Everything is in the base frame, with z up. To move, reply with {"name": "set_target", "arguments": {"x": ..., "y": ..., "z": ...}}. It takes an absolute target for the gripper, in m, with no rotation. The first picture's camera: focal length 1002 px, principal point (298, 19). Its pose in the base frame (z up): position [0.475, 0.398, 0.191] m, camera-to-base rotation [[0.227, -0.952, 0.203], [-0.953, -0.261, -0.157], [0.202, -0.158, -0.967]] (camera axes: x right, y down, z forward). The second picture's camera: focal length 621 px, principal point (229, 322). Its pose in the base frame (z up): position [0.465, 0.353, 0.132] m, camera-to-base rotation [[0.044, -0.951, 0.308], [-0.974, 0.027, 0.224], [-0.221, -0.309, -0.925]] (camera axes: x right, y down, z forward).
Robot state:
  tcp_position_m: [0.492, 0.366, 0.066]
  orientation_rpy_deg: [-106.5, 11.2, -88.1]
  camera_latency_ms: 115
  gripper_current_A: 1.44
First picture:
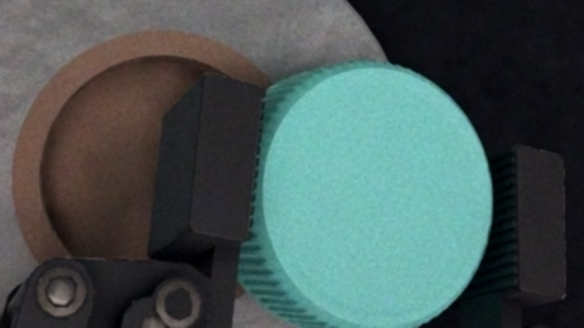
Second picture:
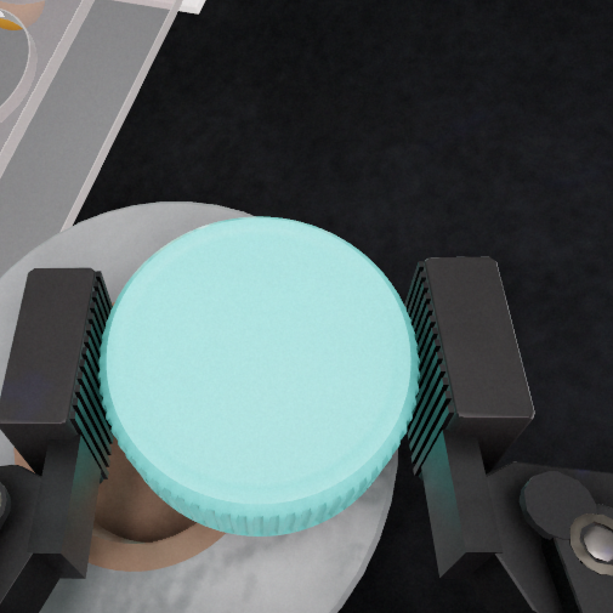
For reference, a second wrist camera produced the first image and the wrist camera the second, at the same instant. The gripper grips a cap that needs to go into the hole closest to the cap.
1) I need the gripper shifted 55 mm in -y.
{"name": "set_target", "arguments": {"x": 0.492, "y": 0.311, "z": 0.066}}
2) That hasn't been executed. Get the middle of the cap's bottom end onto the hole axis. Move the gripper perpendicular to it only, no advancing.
{"name": "set_target", "arguments": {"x": 0.490, "y": 0.388, "z": 0.066}}
